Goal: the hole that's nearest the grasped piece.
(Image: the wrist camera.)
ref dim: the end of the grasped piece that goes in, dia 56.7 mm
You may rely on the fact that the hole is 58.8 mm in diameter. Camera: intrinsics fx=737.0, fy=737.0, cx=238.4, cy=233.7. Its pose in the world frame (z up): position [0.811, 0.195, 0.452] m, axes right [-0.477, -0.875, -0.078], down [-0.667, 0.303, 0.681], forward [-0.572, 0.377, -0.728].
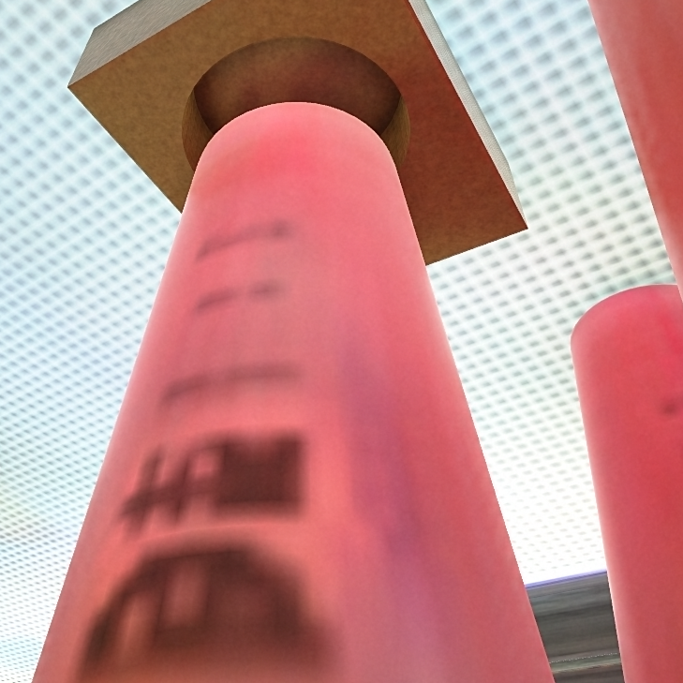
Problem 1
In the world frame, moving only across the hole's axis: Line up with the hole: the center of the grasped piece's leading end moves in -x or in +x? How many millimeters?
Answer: 10.9 mm +x

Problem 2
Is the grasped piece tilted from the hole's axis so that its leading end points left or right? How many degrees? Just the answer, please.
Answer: 1° left

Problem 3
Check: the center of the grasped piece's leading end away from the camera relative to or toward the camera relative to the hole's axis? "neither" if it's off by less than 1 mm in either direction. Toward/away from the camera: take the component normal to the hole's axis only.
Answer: Away

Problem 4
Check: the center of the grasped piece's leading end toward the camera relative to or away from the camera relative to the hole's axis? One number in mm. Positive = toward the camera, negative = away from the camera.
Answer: -12.0

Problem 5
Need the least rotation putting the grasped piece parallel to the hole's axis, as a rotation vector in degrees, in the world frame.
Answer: [-1, 0, 0]

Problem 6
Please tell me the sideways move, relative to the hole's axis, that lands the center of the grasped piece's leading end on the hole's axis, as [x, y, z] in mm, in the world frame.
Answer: [10.9, -5.0, 0.0]

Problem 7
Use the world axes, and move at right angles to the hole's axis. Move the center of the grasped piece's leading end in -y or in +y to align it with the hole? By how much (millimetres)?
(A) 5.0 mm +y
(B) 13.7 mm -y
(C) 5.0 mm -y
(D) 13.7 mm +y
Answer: C

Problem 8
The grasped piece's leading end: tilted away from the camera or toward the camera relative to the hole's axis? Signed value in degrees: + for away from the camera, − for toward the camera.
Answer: 1
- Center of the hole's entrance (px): (294, 139)
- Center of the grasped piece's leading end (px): (295, 182)
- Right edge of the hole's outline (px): (409, 143)
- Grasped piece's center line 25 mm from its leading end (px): (294, 246)
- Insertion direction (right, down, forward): [0.08, -0.68, 0.73]
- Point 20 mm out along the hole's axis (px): (292, 188)
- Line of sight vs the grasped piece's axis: 38°
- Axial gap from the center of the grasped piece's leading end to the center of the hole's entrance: 2.9 mm
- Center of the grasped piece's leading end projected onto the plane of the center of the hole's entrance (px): (295, 176)
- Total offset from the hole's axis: 12.0 mm
